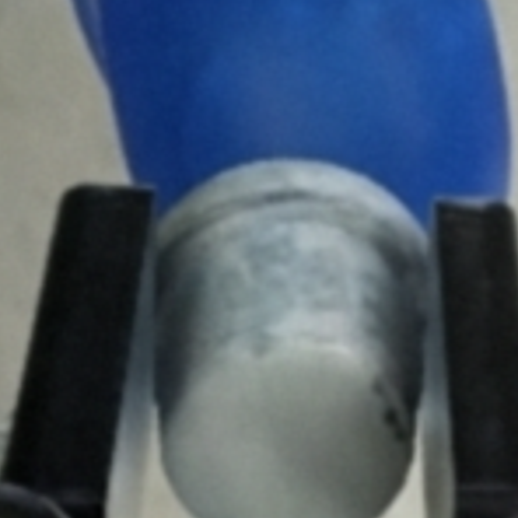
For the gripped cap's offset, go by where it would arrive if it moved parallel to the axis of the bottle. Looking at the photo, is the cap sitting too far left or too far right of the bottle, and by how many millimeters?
Too far left, 6.5 mm
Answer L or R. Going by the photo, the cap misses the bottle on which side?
L
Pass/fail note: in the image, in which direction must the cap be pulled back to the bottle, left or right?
Right
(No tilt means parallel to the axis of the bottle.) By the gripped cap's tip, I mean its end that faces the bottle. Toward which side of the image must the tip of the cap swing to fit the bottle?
Left
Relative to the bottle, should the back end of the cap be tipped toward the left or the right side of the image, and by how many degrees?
Toward the right side, 6 degrees
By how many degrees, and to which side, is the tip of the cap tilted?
6° to the right
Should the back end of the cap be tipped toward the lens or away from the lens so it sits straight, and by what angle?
Toward the lens, 4°
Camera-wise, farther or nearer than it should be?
Nearer
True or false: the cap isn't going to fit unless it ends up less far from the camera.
False
